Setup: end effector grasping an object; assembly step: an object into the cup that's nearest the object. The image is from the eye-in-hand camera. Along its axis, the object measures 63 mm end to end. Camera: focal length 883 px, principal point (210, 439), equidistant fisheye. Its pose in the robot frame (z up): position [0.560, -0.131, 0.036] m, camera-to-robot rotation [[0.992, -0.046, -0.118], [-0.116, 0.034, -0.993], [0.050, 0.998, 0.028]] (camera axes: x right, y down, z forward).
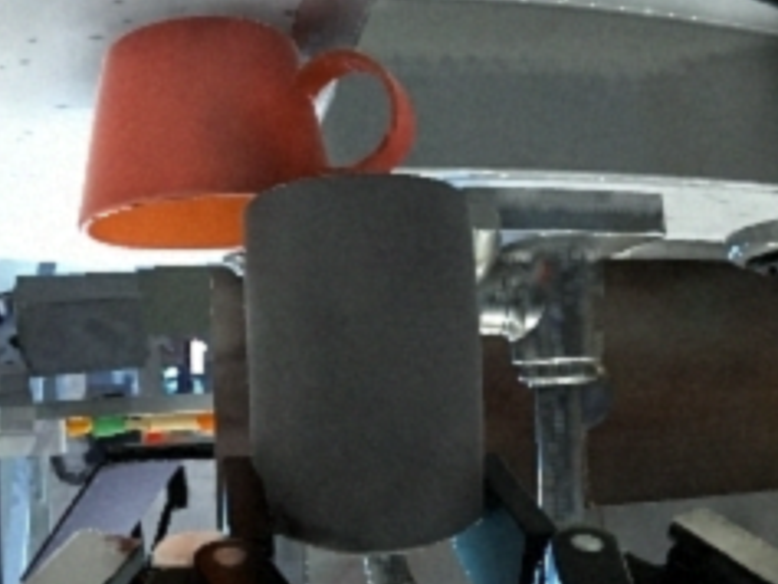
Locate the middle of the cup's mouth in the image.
(209, 227)
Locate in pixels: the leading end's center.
(356, 207)
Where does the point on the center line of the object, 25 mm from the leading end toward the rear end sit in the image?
(364, 337)
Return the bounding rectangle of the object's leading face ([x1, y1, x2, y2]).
[241, 170, 470, 235]
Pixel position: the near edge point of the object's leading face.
(365, 170)
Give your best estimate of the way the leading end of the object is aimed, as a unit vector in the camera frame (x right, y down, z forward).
[-0.03, -1.00, 0.03]
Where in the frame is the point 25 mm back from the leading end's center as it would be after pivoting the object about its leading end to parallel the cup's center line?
(365, 338)
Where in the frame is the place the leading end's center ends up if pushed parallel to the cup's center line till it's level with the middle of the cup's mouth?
(354, 189)
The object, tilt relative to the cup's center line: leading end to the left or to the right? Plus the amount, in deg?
1 degree right
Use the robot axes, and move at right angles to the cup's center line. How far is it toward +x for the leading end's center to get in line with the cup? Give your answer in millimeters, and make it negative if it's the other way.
-31
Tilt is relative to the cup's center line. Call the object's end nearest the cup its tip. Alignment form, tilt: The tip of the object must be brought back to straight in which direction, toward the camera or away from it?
The tip must be brought back 3° toward the camera.
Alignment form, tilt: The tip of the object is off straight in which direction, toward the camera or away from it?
The tip is off straight by 3° away from the camera.
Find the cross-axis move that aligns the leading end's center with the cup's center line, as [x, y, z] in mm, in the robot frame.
[-30.7, -26.3, 0.0]
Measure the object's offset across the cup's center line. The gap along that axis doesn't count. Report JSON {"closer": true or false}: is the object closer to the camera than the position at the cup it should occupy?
{"closer": true}
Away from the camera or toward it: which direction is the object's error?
Toward the camera.
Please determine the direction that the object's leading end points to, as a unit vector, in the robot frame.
[0.01, -0.06, -1.00]
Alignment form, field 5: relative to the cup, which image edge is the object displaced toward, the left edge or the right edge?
Right edge
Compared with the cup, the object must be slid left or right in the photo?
Left
